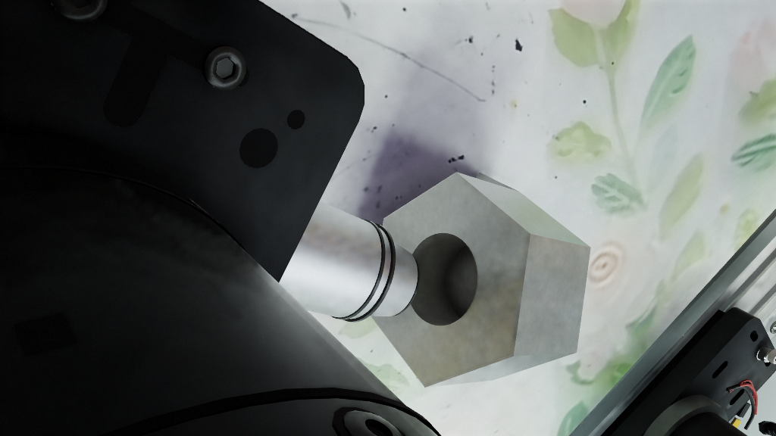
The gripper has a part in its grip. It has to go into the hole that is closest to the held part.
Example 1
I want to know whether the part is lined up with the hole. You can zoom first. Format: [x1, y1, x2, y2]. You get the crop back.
[240, 120, 500, 380]
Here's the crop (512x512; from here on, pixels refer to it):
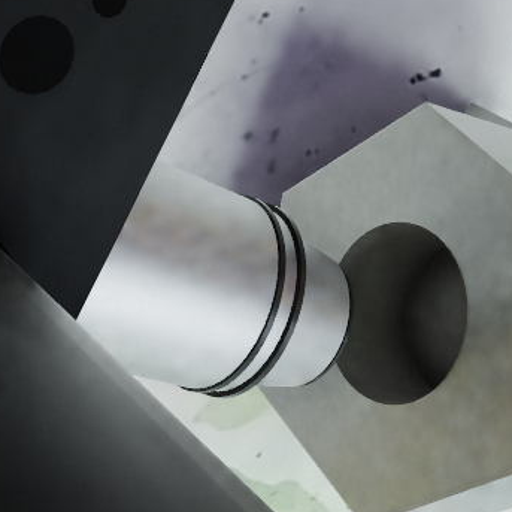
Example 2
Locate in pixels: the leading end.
(308, 321)
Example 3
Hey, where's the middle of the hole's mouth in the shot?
(392, 312)
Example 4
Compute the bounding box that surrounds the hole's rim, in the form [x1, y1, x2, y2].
[326, 221, 467, 404]
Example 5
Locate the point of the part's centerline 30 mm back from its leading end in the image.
(174, 278)
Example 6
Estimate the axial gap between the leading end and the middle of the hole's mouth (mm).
20.6 mm
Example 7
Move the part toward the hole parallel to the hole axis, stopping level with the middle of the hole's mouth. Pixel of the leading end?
(381, 327)
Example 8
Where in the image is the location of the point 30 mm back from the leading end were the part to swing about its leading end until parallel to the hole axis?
(181, 310)
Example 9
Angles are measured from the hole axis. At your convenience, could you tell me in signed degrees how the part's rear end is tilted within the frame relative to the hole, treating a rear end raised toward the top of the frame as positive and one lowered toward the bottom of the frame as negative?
+10°
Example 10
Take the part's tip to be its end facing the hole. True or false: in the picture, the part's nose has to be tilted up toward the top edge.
True
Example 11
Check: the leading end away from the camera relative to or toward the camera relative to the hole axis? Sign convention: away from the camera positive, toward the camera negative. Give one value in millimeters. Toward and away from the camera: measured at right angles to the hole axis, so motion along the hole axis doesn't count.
2.5
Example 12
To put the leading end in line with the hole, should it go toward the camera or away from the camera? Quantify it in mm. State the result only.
toward, 2.5 mm
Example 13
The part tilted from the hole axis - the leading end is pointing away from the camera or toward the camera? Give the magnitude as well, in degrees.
toward, 6 degrees
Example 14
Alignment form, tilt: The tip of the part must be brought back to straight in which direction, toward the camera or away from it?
The tip must be brought back 6° away from the camera.
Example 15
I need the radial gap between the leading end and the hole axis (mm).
4.0 mm
